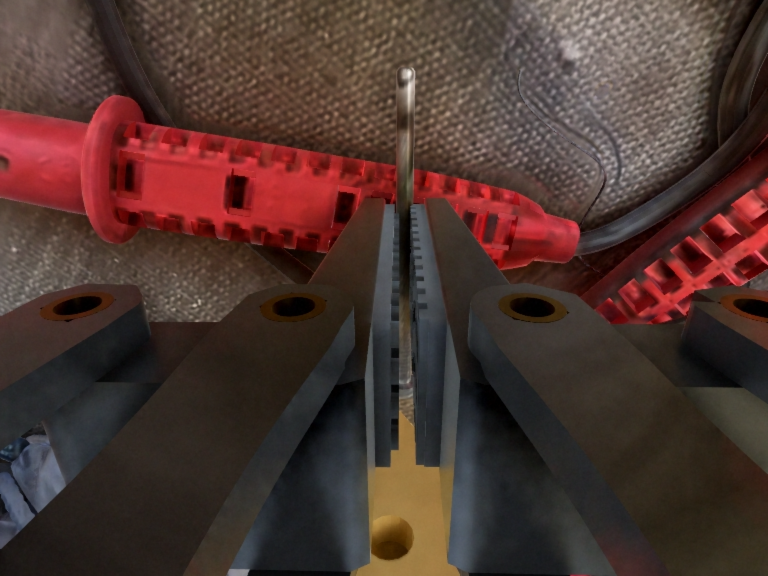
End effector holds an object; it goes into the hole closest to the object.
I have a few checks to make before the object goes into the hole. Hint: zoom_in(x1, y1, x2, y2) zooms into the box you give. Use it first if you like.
zoom_in(150, 126, 600, 576)
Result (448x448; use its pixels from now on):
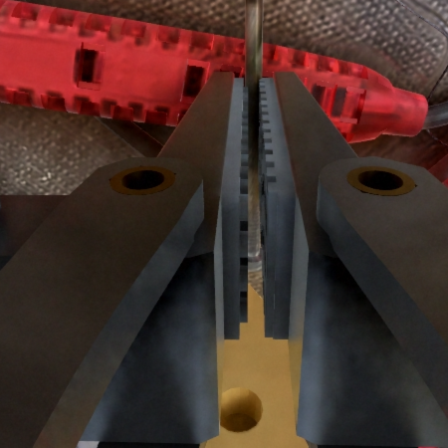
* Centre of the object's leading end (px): (252, 266)
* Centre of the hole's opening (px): (238, 409)
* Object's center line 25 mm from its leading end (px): (253, 174)
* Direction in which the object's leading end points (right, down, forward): [0.01, 0.93, 0.38]
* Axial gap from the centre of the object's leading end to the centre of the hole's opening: 38 mm
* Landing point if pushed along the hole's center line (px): (248, 367)
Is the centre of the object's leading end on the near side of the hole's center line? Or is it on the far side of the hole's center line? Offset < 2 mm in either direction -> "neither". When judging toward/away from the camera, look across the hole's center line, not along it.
Far side
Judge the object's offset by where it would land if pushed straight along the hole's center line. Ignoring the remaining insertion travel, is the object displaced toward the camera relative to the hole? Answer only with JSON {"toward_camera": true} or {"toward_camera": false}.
{"toward_camera": false}
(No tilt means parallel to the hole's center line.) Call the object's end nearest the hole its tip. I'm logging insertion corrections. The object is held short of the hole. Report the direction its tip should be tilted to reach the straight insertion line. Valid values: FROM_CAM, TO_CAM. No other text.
FROM_CAM
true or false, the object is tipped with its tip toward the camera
true
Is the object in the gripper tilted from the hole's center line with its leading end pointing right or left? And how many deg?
1° right
